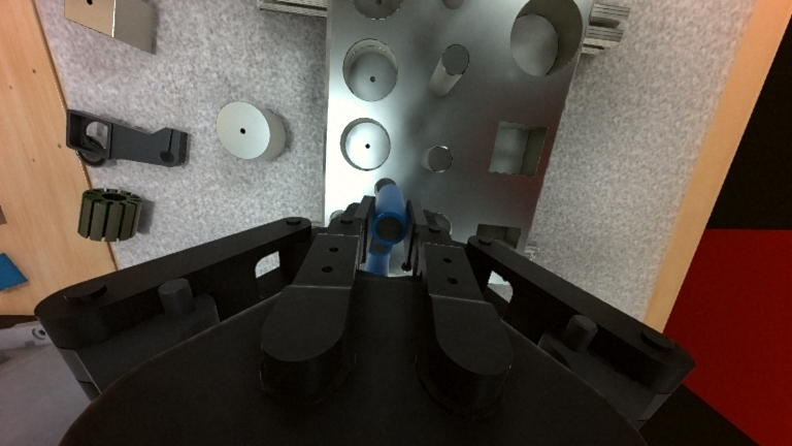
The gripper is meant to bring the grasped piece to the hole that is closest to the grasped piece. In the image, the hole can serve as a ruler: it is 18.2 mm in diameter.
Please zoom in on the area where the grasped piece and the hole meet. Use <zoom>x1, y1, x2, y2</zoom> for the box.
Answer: <zoom>320, 140, 430, 250</zoom>
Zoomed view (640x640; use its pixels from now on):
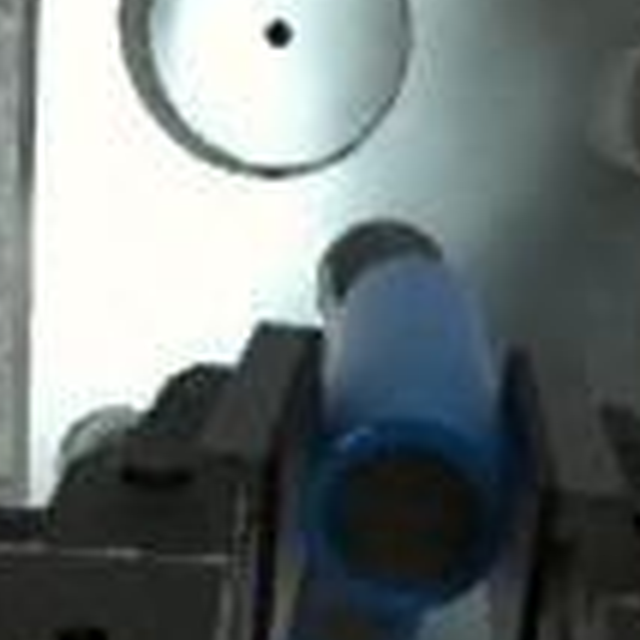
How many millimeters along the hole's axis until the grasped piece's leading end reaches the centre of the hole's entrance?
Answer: Unclear from nearly end-on: probably 16 to 36 mm. A side view would help.
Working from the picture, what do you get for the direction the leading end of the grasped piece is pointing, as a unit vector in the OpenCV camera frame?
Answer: [-0.01, -0.36, 0.93]
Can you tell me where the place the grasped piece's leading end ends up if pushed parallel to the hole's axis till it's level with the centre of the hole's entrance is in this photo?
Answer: (414, 303)
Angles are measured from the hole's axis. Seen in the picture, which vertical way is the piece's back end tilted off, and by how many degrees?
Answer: Down, 5.8°
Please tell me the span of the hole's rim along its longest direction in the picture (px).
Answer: 133
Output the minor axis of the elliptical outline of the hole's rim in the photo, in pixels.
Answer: 130
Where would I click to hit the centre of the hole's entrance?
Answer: (384, 288)
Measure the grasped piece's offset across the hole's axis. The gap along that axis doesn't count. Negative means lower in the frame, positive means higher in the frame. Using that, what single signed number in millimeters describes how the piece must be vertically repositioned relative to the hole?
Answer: +2.0 mm
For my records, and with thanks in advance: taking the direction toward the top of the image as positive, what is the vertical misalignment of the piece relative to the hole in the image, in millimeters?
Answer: -2.0 mm
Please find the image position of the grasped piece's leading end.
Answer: (411, 324)
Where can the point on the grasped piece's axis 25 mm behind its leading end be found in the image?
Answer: (409, 383)
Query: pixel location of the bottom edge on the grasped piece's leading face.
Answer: (412, 392)
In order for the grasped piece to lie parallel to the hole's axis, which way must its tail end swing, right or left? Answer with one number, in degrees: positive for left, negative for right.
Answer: 0.6
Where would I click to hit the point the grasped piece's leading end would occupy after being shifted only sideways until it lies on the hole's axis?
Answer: (378, 308)
